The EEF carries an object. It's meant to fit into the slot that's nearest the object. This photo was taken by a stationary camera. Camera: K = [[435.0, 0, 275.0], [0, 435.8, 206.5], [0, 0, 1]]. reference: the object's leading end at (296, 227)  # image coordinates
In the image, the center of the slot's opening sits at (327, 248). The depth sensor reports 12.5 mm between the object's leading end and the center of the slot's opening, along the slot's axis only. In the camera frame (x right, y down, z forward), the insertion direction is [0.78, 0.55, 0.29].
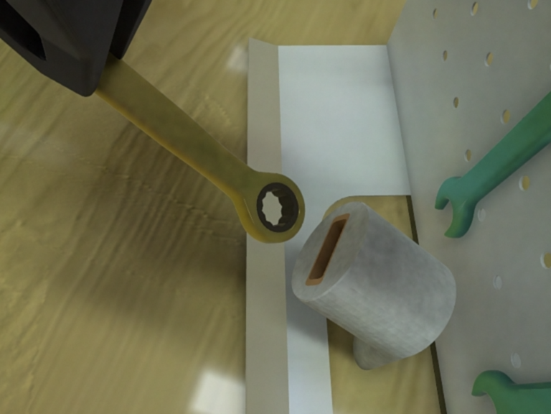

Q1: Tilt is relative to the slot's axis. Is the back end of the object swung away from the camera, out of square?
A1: No
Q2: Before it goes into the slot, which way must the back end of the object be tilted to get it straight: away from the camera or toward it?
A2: The back end must be tilted 7° away from the camera.
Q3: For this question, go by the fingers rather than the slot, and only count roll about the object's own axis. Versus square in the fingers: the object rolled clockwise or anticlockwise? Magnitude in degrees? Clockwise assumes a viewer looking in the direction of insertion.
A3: Anticlockwise, 3°
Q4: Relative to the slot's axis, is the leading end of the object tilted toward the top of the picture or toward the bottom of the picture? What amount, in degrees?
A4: Down, 3°
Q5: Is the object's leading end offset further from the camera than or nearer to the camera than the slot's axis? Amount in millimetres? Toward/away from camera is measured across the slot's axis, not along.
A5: Further, 1.6 mm
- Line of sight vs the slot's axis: 64°
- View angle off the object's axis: 62°
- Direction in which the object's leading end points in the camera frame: [0.71, 0.58, 0.41]
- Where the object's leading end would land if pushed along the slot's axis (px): (325, 248)
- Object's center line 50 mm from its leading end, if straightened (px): (164, 134)
